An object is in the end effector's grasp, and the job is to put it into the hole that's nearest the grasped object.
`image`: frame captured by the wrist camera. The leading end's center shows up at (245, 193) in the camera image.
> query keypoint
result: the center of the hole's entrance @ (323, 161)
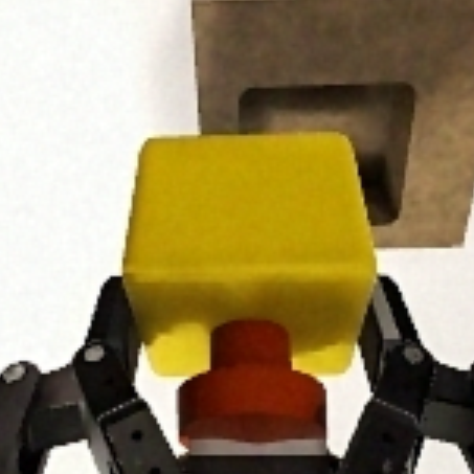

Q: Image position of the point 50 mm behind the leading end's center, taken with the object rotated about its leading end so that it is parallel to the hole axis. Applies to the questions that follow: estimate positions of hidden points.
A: (251, 293)
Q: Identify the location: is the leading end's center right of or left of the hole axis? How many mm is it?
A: Left, 32 mm
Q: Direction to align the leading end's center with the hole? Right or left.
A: Right
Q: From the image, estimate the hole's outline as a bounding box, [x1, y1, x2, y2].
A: [238, 81, 418, 229]
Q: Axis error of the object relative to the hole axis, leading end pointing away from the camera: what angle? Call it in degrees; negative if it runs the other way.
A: -16
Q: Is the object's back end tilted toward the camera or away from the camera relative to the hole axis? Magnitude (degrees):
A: Away, 16°
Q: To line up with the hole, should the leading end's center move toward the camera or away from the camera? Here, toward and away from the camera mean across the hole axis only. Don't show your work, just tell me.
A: Away
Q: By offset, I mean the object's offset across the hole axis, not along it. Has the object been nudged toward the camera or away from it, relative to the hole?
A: Toward it
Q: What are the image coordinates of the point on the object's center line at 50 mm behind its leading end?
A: (249, 321)
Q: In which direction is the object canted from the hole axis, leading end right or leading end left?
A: Right
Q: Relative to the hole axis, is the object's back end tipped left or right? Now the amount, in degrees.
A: Left, 4°
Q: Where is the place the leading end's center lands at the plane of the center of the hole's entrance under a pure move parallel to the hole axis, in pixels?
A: (243, 150)
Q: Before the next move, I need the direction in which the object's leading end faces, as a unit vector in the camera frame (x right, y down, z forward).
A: [0.00, -0.70, 0.71]
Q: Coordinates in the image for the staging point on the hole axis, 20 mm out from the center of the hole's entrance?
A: (331, 188)
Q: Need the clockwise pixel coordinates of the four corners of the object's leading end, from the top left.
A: (146, 133), (344, 129), (326, 242), (167, 244)
